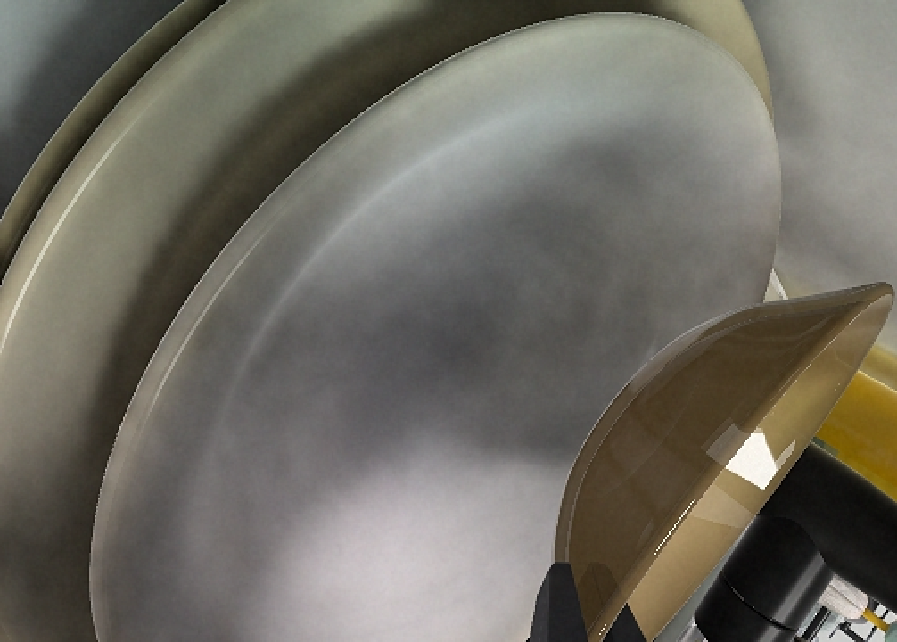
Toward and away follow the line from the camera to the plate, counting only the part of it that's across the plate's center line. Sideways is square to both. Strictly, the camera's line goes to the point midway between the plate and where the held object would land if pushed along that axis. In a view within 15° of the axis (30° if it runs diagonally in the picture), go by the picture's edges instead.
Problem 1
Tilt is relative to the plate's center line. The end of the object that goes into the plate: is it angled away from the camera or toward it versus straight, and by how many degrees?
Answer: Toward the camera, 8°

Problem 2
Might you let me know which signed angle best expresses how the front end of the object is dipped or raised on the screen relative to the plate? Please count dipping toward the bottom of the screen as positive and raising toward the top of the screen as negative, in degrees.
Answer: -2°

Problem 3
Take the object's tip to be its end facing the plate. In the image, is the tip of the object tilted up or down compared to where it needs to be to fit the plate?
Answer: up

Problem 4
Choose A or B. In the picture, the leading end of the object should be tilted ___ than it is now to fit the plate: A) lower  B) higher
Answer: A

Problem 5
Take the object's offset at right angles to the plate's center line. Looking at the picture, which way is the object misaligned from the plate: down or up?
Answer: Up

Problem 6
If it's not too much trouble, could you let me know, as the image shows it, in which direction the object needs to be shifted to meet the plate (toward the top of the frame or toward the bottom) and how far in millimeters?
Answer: Toward the bottom of the frame, 15 mm

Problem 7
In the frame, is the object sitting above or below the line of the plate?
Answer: Above

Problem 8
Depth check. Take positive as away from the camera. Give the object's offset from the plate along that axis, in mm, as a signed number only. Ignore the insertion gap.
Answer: +14

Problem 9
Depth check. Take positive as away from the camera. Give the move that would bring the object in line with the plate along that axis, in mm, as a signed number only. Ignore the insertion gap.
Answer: -14

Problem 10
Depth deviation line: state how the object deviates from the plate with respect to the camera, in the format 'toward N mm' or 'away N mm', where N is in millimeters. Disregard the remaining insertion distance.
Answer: away 14 mm
